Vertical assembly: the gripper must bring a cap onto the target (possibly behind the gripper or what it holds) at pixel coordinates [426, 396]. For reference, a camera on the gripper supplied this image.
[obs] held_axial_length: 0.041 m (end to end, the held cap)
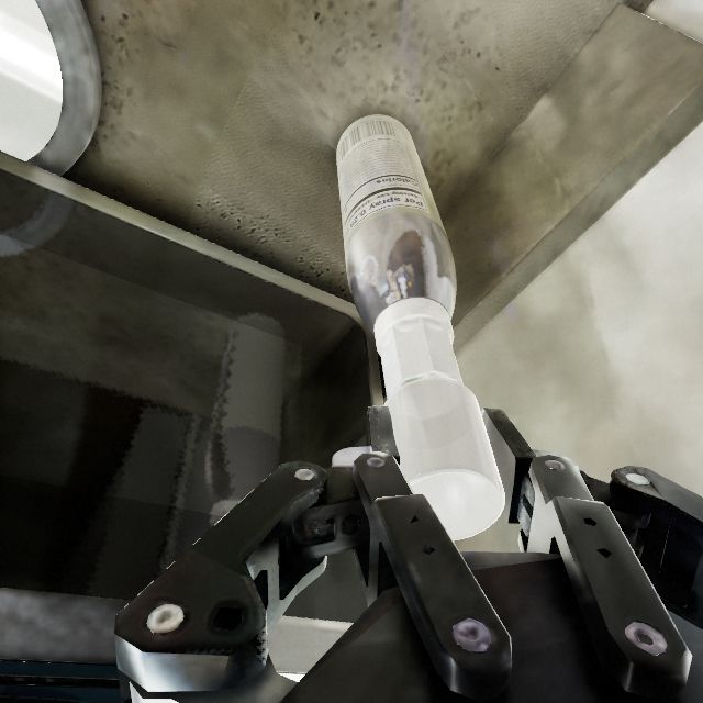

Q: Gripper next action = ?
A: Tilt the cap's back end 13 degrees away from the camera, pivoting on its leading end. Then push it straight on.
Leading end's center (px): [429, 416]
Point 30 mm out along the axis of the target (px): [442, 468]
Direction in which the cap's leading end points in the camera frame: [0.00, -0.55, 0.83]
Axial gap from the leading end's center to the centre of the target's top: 8 mm
